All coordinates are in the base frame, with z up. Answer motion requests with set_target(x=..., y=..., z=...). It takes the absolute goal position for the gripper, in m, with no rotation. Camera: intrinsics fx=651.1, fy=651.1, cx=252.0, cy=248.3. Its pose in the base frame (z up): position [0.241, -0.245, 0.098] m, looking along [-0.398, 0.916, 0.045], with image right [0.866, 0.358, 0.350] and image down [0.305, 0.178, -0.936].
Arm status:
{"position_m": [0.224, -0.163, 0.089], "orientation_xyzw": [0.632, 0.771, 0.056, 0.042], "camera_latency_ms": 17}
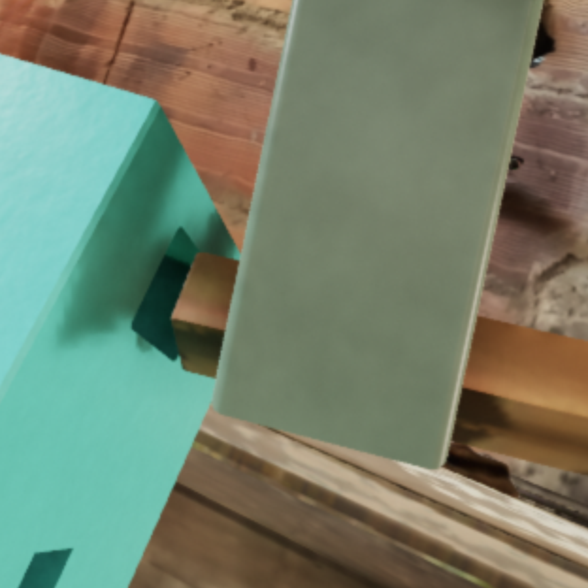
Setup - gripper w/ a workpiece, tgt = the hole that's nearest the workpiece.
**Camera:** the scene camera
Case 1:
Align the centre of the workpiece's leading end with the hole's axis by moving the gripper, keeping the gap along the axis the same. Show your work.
Now at [0.224, -0.163, 0.089]
Move by [-0.001, 0.010, 0.001]
x: 0.224 - 0.001 = 0.223
y: -0.163 + 0.010 = -0.153
z: 0.089 + 0.001 = 0.090
=> set_target(x=0.223, y=-0.153, z=0.090)
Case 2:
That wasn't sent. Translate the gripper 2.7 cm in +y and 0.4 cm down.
set_target(x=0.224, y=-0.136, z=0.085)
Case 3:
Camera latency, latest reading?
17 ms
